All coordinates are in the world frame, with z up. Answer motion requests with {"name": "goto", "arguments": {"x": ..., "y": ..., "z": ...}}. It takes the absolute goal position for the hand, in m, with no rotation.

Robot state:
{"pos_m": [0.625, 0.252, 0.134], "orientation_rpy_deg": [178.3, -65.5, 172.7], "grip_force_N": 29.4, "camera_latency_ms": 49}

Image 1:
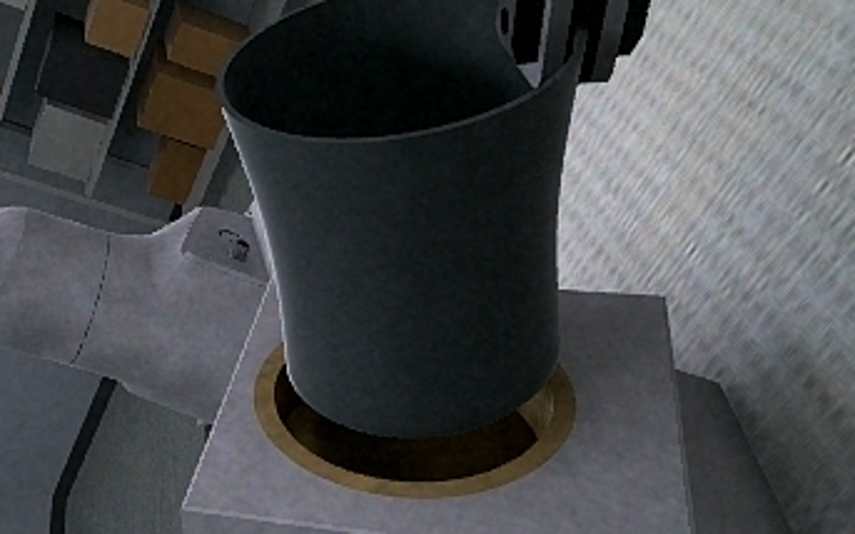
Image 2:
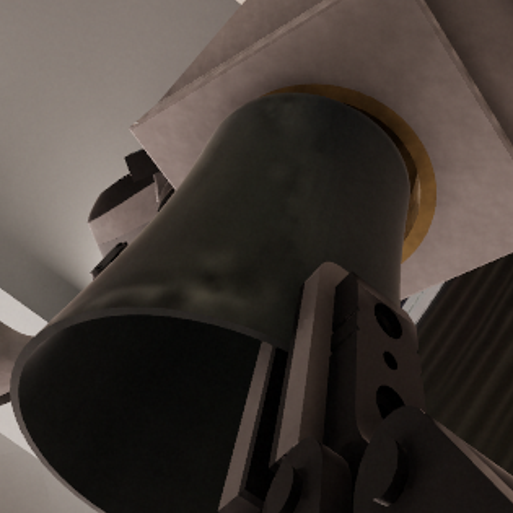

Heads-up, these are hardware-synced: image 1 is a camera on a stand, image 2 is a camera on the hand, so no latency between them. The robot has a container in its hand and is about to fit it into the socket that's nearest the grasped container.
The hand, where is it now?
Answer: [0.625, 0.252, 0.134]

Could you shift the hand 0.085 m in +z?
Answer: {"name": "goto", "arguments": {"x": 0.625, "y": 0.252, "z": 0.219}}
